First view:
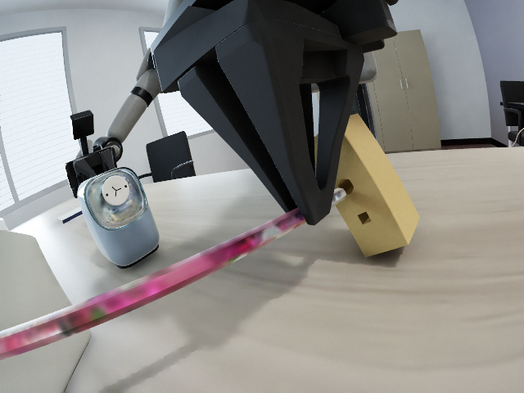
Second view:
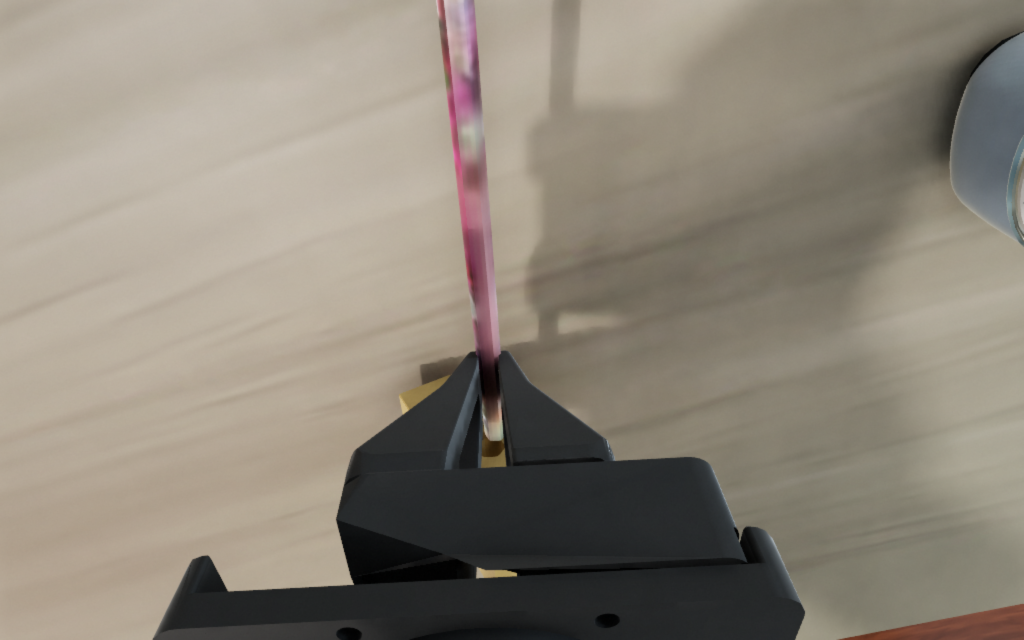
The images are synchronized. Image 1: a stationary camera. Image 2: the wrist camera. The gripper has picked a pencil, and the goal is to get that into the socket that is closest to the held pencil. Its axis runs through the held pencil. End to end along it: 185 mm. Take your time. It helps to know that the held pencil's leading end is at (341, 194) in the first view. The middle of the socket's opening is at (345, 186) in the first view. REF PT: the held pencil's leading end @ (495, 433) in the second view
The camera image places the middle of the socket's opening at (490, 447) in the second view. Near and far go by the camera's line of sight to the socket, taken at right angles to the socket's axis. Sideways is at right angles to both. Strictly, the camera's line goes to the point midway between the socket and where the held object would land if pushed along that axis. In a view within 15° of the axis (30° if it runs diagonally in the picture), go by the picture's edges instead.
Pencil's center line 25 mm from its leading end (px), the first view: (315, 207)
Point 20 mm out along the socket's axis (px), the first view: (327, 200)
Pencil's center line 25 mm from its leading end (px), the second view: (491, 384)
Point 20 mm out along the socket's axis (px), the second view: (486, 404)
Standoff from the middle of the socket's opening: 0.30 cm
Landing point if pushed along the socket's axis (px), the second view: (496, 440)
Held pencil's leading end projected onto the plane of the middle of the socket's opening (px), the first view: (343, 192)
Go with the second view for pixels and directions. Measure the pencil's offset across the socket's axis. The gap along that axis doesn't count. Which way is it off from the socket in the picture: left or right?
Right
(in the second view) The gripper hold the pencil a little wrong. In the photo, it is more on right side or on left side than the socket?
Right side
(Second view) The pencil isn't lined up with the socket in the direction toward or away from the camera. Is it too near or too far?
Too far
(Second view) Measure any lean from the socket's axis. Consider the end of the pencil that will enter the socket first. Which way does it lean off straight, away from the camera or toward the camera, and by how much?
Away from the camera, 7°
